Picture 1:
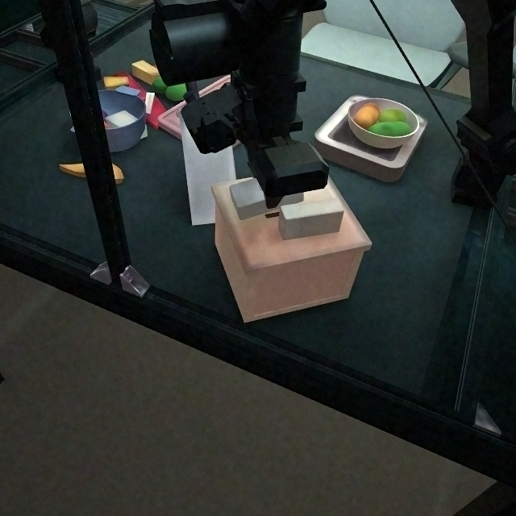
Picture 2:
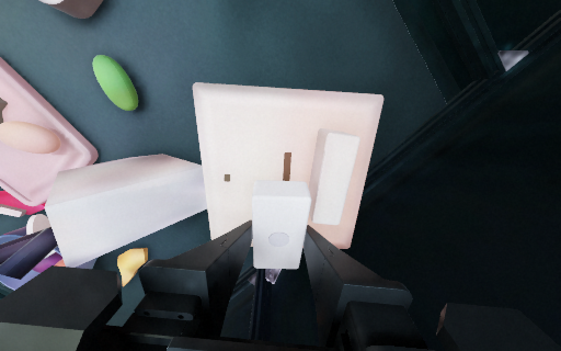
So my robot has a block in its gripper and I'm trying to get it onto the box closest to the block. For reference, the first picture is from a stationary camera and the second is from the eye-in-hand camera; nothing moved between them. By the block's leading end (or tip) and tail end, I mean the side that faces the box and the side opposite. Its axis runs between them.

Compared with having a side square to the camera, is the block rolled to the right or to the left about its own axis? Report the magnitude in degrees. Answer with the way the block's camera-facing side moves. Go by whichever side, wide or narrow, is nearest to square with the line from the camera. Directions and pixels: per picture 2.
4° right
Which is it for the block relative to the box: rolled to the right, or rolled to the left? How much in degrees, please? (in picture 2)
0°
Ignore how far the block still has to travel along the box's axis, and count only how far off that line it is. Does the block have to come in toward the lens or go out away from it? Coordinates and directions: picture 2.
in
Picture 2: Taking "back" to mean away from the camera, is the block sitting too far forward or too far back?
too far back
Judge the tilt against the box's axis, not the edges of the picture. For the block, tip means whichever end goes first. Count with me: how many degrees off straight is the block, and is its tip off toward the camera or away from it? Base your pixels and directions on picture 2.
10 degrees, toward the camera.
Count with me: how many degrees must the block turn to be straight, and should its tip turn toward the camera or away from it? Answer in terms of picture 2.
10 degrees, away from the camera.
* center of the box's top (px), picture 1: [288, 212]
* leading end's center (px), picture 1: [267, 200]
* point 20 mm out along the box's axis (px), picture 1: [290, 199]
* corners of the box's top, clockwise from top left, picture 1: [209, 182], [322, 165], [374, 244], [245, 271]
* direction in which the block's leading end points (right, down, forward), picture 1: [0.10, 0.61, 0.78]
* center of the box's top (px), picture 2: [285, 180]
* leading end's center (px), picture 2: [278, 218]
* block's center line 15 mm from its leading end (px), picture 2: [278, 231]
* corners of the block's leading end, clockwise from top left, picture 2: [254, 178], [307, 180], [296, 248], [255, 247]
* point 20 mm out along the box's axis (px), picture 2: [286, 190]
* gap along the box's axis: 20.3 mm
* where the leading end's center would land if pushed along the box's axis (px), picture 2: [278, 206]
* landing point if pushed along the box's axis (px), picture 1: [265, 212]
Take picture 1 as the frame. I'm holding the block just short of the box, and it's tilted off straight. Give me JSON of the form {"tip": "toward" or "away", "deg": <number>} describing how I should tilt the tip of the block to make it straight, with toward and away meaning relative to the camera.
{"tip": "toward", "deg": 5}
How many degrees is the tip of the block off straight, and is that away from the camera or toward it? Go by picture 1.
5°, away from the camera
